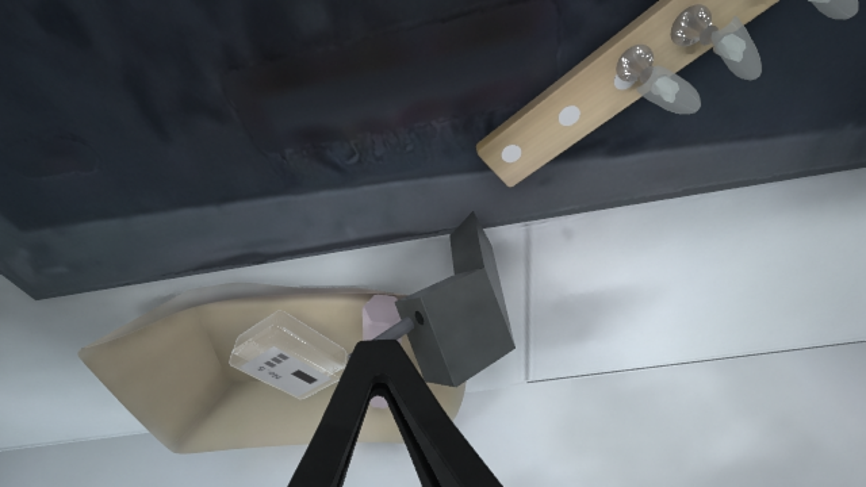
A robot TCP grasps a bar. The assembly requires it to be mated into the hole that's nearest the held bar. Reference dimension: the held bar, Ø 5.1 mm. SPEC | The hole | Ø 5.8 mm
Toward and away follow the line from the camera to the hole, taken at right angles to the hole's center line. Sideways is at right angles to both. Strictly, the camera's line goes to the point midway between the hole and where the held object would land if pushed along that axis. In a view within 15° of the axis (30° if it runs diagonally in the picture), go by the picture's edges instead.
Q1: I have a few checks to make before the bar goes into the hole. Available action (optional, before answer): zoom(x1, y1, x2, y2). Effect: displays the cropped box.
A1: zoom(340, 250, 480, 390)
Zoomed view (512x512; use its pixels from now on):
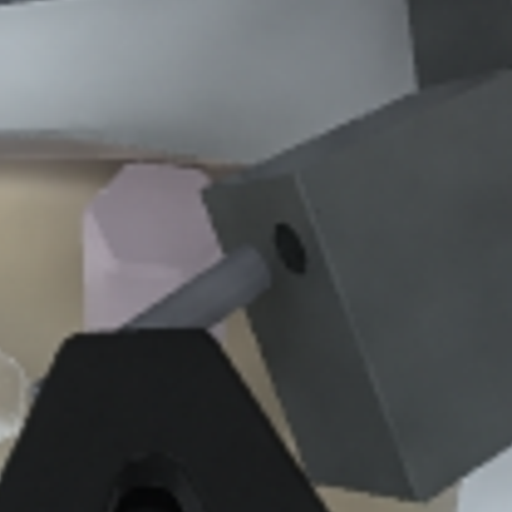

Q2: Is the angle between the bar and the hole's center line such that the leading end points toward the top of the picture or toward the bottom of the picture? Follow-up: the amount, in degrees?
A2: 6.5° up

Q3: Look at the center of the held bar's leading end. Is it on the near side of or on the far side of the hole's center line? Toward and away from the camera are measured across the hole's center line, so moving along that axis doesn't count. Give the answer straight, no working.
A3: Far side

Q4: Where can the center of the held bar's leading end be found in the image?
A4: [256, 266]

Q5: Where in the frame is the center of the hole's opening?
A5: [290, 248]

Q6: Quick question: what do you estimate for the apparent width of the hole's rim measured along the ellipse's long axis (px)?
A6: 58

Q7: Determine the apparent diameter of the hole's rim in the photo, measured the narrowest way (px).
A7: 26

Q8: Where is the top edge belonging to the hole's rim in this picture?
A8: [277, 222]

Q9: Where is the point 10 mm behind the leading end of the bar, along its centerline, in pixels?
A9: [182, 316]

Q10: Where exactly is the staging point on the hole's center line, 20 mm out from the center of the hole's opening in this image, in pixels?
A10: [122, 333]

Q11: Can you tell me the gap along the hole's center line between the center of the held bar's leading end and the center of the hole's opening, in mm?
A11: 2.1

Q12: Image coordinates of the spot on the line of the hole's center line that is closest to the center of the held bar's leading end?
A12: [273, 257]

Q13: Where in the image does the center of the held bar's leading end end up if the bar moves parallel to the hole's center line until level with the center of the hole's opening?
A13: [273, 257]

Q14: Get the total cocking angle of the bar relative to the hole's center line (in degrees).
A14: 6.5
